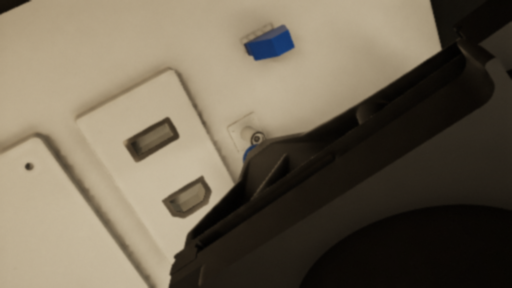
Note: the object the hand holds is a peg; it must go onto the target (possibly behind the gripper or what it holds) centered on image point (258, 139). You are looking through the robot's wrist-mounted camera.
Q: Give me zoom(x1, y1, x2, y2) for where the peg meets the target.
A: zoom(210, 100, 310, 200)
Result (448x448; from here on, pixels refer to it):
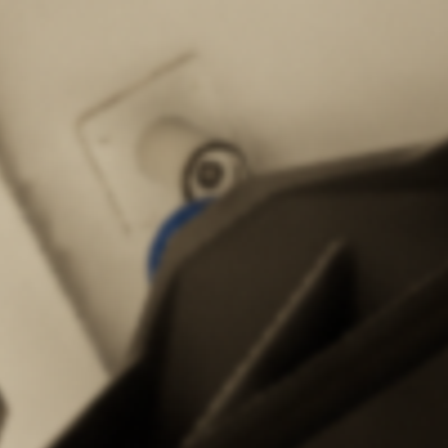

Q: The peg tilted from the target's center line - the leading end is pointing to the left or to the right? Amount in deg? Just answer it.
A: 5° right

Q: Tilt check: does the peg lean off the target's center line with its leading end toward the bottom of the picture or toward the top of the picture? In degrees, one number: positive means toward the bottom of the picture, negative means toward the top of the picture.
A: +1

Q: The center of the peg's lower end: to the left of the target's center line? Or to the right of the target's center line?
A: left

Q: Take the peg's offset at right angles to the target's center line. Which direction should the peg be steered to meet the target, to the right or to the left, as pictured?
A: It should be steered to the right.

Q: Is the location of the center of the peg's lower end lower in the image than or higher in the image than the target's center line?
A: lower

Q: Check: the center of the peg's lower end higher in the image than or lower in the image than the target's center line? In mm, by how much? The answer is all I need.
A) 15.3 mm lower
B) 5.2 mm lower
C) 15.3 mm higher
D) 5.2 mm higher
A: B
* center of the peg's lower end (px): (210, 261)
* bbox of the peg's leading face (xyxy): [145, 195, 275, 327]
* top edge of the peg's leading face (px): (210, 194)
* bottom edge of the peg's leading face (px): (211, 327)
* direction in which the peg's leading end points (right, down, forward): [-0.31, -0.23, 0.92]
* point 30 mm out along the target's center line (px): (337, 249)
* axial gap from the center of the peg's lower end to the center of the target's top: 13.5 mm
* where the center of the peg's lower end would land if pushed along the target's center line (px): (163, 229)
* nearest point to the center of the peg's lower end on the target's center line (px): (267, 208)
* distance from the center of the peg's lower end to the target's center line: 8.4 mm
